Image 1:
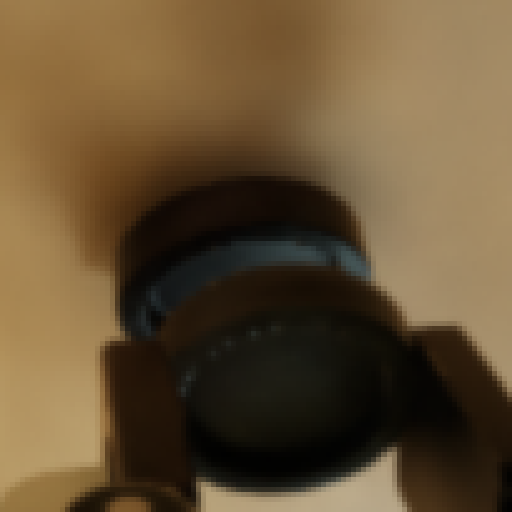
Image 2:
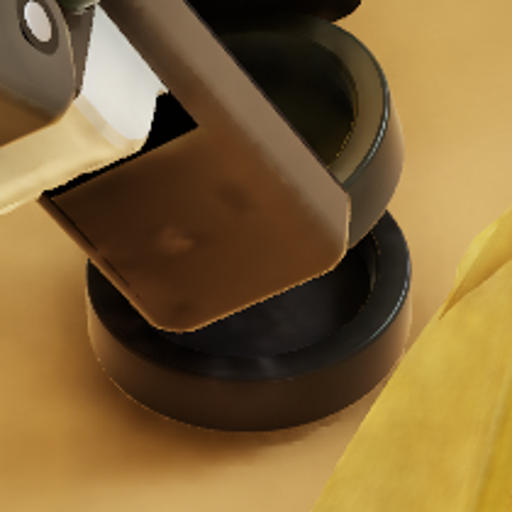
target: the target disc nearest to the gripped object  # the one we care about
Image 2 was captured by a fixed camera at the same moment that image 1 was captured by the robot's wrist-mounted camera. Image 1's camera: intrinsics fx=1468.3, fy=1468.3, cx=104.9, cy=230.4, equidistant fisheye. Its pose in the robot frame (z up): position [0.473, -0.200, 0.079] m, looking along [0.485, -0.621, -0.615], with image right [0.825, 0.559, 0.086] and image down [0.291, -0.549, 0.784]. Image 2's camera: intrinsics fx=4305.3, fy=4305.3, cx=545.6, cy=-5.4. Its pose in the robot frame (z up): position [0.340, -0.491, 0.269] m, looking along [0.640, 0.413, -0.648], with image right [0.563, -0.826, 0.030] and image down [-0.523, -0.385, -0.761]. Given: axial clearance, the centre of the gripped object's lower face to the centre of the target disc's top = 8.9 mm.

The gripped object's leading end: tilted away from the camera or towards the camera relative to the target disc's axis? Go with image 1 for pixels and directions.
Away
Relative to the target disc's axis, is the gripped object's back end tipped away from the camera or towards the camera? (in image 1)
Towards
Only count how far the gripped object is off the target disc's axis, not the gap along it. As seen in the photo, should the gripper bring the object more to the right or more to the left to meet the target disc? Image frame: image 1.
It should bring it more to the left.
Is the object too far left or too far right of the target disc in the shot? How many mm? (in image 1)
Right, 2.6 mm
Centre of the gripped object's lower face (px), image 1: (279, 362)
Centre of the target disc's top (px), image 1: (246, 304)
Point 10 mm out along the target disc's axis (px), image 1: (258, 373)
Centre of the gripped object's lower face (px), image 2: (245, 178)
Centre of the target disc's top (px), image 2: (248, 264)
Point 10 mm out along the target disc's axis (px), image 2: (247, 188)
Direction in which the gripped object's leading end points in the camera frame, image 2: [0.19, 0.71, 0.68]
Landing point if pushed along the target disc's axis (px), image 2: (246, 245)
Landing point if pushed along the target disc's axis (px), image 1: (268, 301)
